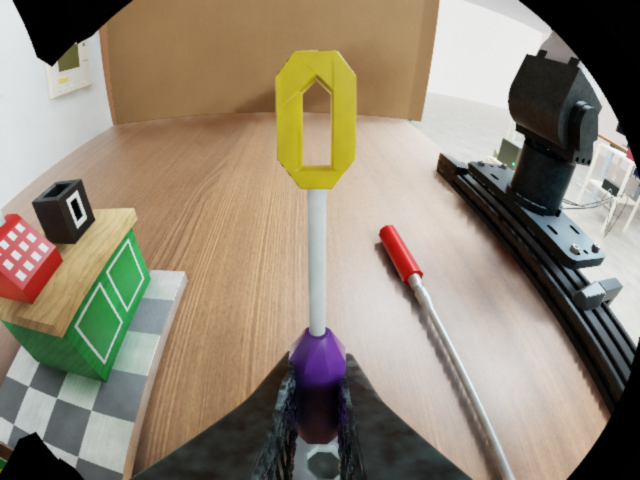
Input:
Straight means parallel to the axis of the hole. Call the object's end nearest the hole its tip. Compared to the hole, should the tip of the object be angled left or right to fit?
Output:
Left.
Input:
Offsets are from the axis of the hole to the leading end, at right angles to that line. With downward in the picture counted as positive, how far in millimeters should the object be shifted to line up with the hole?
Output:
+6.3 mm
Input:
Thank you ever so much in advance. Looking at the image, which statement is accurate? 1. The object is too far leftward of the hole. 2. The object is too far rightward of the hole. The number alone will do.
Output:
1
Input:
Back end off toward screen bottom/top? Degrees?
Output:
Toward screen top, 15°
